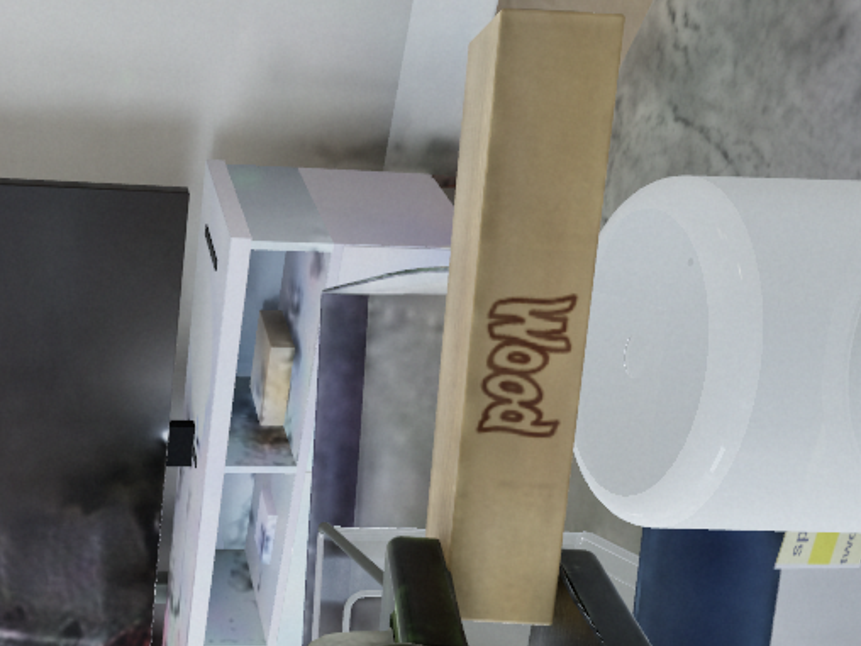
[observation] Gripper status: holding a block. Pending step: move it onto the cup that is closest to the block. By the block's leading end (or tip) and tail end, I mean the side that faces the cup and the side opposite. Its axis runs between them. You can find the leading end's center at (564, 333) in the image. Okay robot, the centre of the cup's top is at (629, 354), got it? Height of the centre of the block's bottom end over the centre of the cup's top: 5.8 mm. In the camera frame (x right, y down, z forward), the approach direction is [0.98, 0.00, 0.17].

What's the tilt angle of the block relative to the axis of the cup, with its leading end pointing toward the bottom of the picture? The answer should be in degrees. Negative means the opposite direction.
0.9
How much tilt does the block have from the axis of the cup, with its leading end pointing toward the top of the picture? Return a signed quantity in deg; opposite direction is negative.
-0.9
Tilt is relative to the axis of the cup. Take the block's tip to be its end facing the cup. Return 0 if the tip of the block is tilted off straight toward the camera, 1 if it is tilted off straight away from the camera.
0
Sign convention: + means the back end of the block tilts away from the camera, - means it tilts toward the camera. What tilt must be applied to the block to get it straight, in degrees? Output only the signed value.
-11.4
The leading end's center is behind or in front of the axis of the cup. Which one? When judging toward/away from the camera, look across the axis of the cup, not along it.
Behind
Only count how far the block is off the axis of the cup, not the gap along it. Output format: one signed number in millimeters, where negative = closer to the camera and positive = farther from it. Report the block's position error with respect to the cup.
7
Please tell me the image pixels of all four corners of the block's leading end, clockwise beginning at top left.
(575, 46), (627, 12), (553, 627), (517, 576)
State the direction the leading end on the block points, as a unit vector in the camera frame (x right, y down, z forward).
[1.00, 0.05, -0.02]
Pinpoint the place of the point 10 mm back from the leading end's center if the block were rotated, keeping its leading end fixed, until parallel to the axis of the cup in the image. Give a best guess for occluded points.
(493, 330)
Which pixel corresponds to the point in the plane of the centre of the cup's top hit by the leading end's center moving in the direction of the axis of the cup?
(605, 334)
